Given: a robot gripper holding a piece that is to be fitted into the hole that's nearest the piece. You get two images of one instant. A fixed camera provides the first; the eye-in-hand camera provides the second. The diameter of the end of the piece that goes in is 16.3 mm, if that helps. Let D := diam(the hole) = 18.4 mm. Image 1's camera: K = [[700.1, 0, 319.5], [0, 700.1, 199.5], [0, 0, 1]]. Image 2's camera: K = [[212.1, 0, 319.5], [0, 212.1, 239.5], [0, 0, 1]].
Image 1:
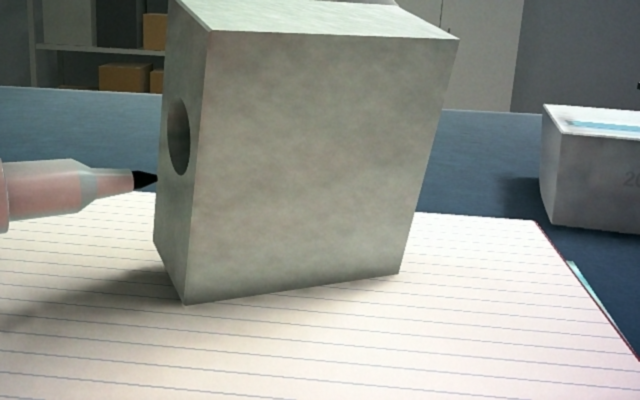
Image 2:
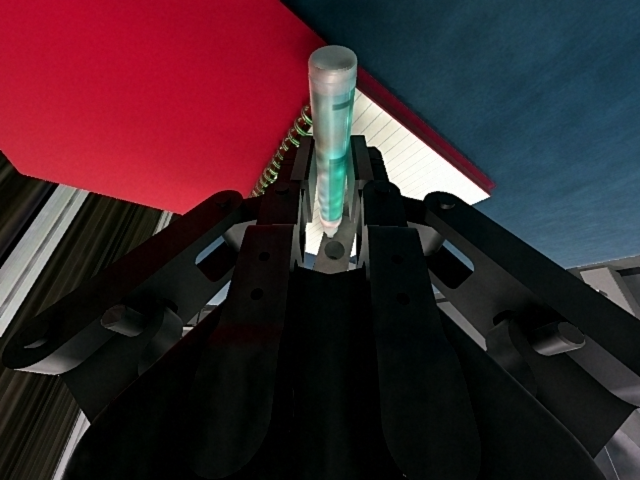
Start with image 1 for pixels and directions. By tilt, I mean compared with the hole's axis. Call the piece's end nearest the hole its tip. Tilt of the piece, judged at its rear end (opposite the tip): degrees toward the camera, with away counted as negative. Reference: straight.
4°

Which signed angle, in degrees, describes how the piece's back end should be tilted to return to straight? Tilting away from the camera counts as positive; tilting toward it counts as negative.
+4°

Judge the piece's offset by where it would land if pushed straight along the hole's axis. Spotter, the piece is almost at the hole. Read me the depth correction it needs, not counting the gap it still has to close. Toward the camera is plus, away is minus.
-2.3 mm

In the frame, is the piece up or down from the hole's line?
It's down from the line in the frame.

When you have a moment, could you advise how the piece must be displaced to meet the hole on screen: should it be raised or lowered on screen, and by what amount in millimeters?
Raised, 9.4 mm

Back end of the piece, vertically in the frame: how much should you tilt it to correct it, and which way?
2°, up

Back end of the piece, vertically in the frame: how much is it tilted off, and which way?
2°, down
